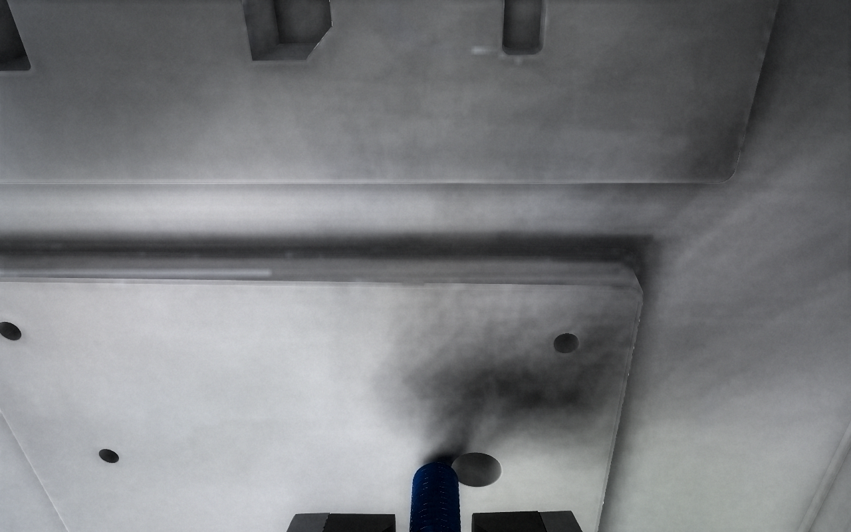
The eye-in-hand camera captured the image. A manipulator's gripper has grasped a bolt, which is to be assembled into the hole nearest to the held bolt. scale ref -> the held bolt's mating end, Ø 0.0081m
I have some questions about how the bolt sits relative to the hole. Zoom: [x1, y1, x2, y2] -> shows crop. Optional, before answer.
[350, 292, 590, 532]
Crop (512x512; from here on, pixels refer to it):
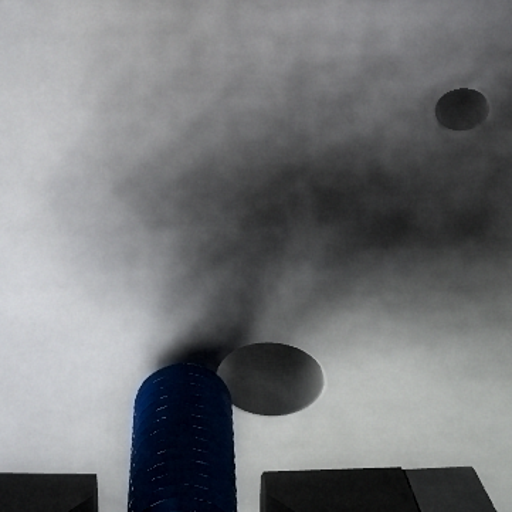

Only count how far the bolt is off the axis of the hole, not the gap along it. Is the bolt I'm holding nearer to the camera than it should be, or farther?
It's farther than it should be.

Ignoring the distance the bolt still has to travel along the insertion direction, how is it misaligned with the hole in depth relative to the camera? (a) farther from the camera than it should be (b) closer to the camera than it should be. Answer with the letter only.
a

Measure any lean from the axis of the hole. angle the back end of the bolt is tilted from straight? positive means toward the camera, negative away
+15°

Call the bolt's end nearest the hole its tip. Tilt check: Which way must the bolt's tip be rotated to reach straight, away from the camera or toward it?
The tip must be rotated 15° toward the camera.

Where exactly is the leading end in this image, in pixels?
[183, 400]

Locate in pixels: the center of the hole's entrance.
[270, 381]

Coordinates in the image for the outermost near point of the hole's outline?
[272, 344]

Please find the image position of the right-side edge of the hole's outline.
[323, 384]

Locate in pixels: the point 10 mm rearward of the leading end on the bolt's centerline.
[182, 484]

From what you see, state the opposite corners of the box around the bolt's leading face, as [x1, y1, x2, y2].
[134, 358, 231, 442]

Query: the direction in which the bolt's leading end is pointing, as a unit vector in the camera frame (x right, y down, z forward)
[0.02, -0.28, 0.96]

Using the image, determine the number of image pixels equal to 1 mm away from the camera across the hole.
8.0

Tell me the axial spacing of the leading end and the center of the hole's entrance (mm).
2.0 mm

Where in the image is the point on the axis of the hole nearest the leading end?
[270, 400]

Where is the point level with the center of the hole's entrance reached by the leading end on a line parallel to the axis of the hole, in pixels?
[184, 381]
